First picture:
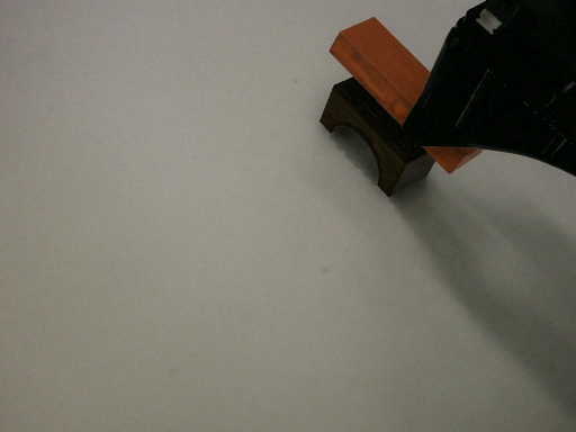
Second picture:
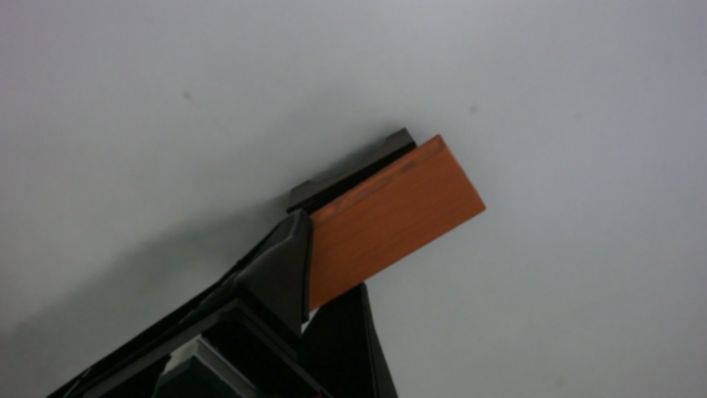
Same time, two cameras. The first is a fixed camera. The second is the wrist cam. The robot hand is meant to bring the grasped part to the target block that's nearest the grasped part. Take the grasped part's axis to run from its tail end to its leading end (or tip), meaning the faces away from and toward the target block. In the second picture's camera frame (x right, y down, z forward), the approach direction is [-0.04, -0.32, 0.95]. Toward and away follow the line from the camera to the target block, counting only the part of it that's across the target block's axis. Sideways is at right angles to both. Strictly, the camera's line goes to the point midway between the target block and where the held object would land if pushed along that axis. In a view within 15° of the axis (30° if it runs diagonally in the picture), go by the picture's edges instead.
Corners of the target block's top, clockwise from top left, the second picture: [284, 210], [415, 139], [447, 202], [320, 268]
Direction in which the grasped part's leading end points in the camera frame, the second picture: [-0.04, -0.46, 0.89]
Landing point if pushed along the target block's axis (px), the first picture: [396, 118]
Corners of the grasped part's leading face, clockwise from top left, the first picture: [327, 51], [362, 35], [480, 154], [448, 175]
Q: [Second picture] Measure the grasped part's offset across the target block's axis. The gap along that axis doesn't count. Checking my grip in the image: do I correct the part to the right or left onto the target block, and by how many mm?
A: Right, 4 mm
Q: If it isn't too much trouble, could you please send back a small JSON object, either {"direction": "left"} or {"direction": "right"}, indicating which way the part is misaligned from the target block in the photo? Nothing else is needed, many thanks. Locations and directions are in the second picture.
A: {"direction": "left"}
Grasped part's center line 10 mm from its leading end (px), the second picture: [361, 237]
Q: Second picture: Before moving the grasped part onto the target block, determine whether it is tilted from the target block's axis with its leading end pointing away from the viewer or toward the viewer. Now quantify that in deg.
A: 9° toward
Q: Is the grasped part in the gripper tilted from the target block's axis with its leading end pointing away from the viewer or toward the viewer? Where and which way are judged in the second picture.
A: Toward
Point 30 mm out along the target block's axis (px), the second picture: [371, 234]
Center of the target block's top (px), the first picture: [389, 113]
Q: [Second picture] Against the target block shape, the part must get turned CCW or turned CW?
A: CW
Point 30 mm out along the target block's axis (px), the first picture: [408, 73]
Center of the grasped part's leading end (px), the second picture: [359, 223]
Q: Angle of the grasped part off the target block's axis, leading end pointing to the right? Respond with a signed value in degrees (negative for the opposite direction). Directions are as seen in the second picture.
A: 1
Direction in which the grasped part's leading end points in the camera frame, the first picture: [-0.37, 0.57, 0.73]
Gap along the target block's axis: 12 mm
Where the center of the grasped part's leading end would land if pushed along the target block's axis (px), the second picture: [358, 213]
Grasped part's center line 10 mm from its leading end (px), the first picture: [413, 89]
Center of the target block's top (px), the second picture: [366, 206]
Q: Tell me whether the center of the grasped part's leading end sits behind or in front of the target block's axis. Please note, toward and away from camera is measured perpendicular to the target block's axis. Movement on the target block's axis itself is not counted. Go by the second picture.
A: Behind
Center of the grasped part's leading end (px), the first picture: [403, 102]
